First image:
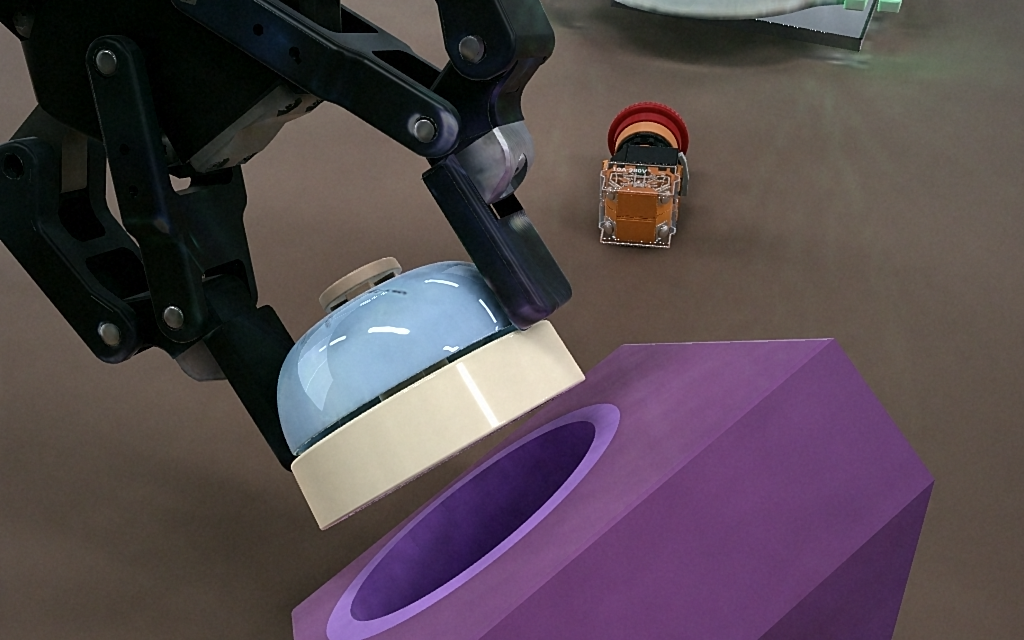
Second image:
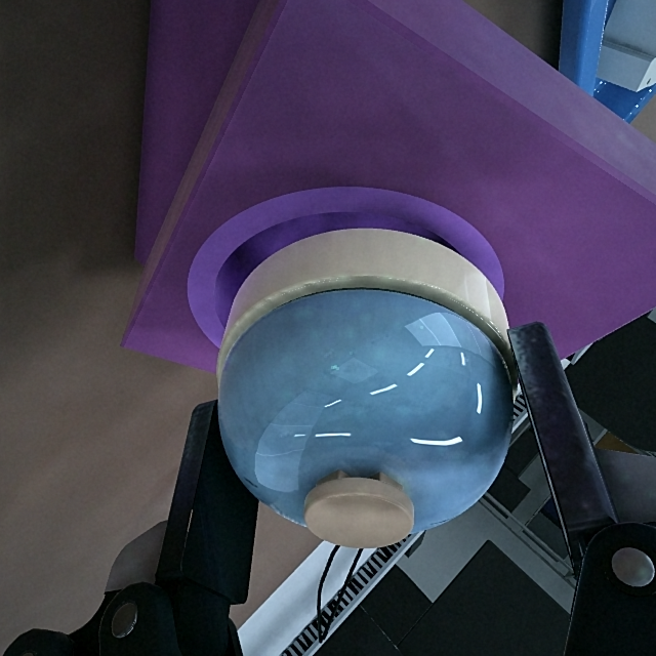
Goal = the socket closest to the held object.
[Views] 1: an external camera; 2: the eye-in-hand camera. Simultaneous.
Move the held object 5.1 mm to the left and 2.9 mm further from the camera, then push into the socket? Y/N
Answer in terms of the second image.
No. Tilt the held object's tail end 3 deg to the right and 13 deg further from the camera, pivoting on its leading end. Then make that move, and guide it straight in.
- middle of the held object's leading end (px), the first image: [455, 454]
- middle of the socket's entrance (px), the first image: [472, 515]
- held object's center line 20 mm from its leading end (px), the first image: [411, 375]
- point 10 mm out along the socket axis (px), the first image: [445, 480]
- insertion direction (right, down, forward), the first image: [0.59, 0.80, 0.11]
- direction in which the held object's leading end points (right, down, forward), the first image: [0.50, 0.86, -0.09]
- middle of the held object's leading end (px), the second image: [365, 347]
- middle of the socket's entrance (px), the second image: [344, 311]
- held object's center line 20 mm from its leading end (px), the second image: [362, 412]
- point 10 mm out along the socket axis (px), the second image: [344, 342]
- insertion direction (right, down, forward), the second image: [0.01, -0.81, 0.59]
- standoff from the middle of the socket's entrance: 13.7 mm
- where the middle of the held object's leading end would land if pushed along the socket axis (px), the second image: [363, 304]
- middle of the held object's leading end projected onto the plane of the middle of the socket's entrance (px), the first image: [492, 502]
